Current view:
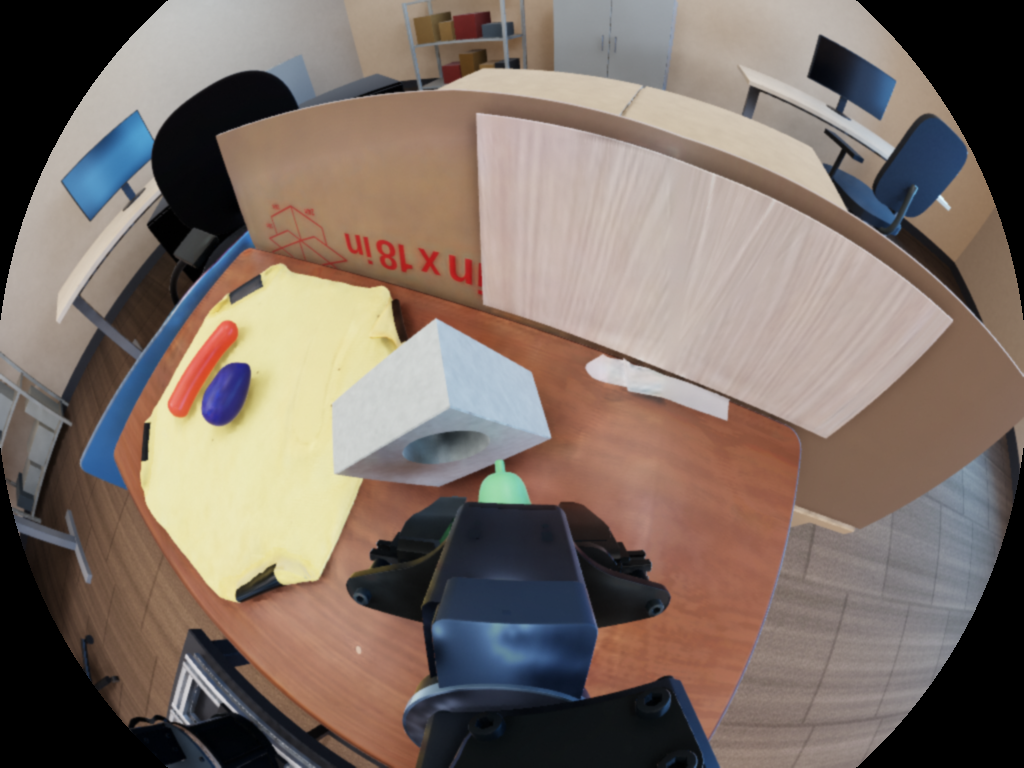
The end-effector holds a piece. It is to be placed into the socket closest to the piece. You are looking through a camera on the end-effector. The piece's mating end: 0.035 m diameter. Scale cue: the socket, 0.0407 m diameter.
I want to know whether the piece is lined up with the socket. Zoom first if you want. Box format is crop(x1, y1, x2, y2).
crop(360, 320, 620, 580)
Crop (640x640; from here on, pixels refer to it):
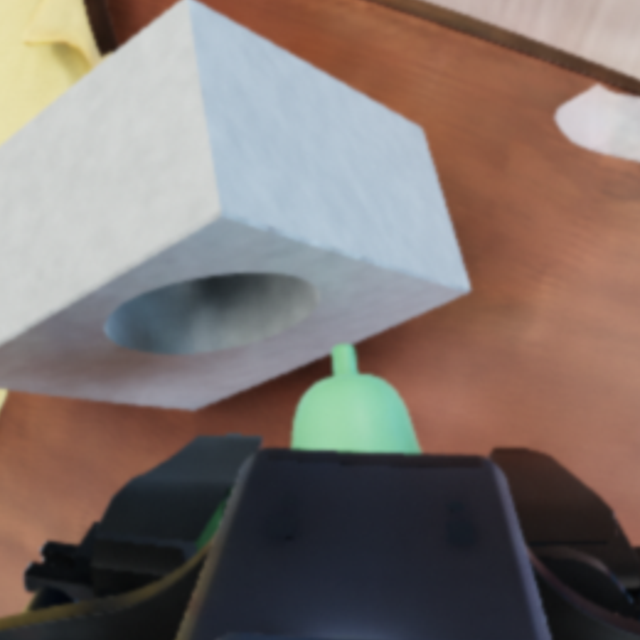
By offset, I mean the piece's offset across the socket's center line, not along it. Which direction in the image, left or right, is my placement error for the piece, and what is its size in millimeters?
Right, 22.5 mm
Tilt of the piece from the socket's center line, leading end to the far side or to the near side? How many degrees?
1.4 degrees to the far side
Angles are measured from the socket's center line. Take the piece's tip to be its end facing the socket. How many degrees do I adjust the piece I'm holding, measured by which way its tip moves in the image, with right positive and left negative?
-7.0°
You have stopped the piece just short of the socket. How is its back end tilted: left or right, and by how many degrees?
Left, 7.0°
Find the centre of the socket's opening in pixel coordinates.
(213, 317)
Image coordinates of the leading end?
(342, 346)
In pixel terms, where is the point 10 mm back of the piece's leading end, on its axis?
(348, 397)
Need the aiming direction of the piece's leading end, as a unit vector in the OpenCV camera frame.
[-0.11, -0.86, 0.50]
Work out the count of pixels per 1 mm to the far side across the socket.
1.9
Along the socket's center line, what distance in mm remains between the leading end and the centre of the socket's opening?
9.2 mm
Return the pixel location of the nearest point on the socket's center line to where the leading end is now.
(221, 364)
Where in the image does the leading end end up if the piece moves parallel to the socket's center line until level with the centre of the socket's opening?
(331, 300)
